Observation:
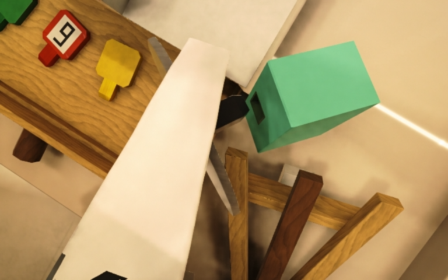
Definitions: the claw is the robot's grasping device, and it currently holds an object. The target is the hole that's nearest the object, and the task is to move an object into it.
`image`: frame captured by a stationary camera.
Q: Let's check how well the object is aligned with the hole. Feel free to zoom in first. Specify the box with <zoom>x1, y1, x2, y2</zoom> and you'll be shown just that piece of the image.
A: <zoom>190, 40, 290, 140</zoom>
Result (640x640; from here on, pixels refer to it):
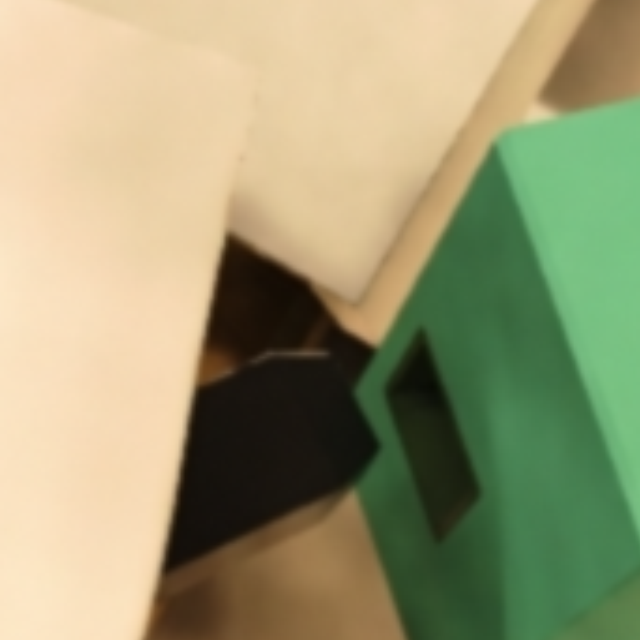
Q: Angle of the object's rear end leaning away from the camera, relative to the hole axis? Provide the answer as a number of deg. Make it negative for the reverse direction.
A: 2
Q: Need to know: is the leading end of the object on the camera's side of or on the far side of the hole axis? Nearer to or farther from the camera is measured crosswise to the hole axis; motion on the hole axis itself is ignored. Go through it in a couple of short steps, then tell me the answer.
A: Leading end at (350, 414), hole at (429, 439)
Gap along the axis ≈ 6.6 mm
Pushed straight in, it lands at (441, 390)
Its miss has a component of 23.5 px towards the camera
Scale that way ≈ 4.79 px/mm
Offset = 23.5 / 4.79 = 4.9 mm
=> Camera's side
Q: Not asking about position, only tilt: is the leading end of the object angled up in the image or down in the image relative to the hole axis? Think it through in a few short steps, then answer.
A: Leading end at (350, 414)
10 mm back along its center line: (217, 478)
If it were straight, that would be at (208, 451)
The difference has a component of 28.1 px down in the image
At about 15.26 px/mm, that's 28.1 / 15.26 = 1.8 mm
Its rear end leans asin(1.8 / 10) = 10° that way, so its leading end points up in the image
=> Up
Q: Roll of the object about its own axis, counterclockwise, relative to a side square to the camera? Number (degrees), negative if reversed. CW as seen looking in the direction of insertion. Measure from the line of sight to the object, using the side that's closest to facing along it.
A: 11
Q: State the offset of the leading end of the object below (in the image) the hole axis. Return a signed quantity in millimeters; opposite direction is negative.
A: -3.0
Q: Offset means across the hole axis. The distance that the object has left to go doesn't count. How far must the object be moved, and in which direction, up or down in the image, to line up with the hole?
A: 3.0 mm down
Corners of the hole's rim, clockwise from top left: (423, 341), (474, 485), (435, 530), (389, 396)
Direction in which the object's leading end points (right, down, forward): [0.89, -0.44, 0.14]
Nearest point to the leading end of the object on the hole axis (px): (342, 462)
